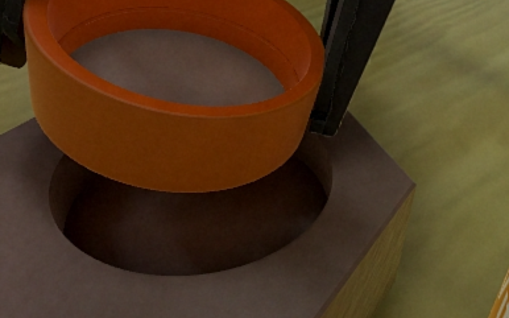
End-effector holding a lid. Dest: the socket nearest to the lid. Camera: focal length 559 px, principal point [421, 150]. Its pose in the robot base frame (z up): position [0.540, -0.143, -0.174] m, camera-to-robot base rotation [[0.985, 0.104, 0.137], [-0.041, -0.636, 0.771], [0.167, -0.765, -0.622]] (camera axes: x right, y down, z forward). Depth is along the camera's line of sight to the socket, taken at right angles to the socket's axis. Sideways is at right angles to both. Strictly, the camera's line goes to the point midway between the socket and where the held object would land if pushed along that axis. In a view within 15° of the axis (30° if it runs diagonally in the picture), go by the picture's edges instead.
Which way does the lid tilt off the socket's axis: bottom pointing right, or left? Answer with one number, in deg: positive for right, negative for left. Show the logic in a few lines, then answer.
Bottom at [181, 103]
10 mm back along its center line: [186, 63]
If it were straight, that would be at [175, 60]
The difference has a component of 10.4 px right
At about 5.67 px/mm, that's 10.4 / 5.67 = 1.8 mm
Its top leans asin(1.8 / 10) = 10° that way, so its bottom points left
=> -10
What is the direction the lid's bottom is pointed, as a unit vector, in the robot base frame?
[-0.20, 0.03, -0.98]
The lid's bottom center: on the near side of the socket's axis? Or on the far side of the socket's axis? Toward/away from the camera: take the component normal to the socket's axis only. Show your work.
Bottom at [181, 103], socket at [201, 170]
Gap along the axis ≈ 6.8 mm
Pushed straight in, it lands at [184, 130]
Its miss has a component of 41.7 px to the far side
Scale that way ≈ 3.16 px/mm
Offset = 41.7 / 3.16 = 13.2 mm
=> far side
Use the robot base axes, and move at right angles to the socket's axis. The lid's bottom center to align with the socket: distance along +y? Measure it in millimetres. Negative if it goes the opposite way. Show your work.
Move right ≈ 2.3 mm, along [0.95, 0.32, 0.00]
Move to the far side ≈ -13.2 mm, along [-0.32, 0.95, 0.00]
y: 2.3 × 0.32 + -13.2 × 0.95 = -11.8 mm
=> -11.8
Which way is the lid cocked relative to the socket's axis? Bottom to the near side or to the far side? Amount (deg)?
far side, 5°
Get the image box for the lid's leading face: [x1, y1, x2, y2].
[31, 31, 303, 196]
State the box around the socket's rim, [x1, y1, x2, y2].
[49, 96, 332, 275]
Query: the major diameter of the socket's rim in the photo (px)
285 px
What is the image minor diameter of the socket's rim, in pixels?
178 px
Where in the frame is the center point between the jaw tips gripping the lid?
[178, 93]
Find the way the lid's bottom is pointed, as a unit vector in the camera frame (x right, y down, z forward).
[-0.37, 0.71, 0.60]
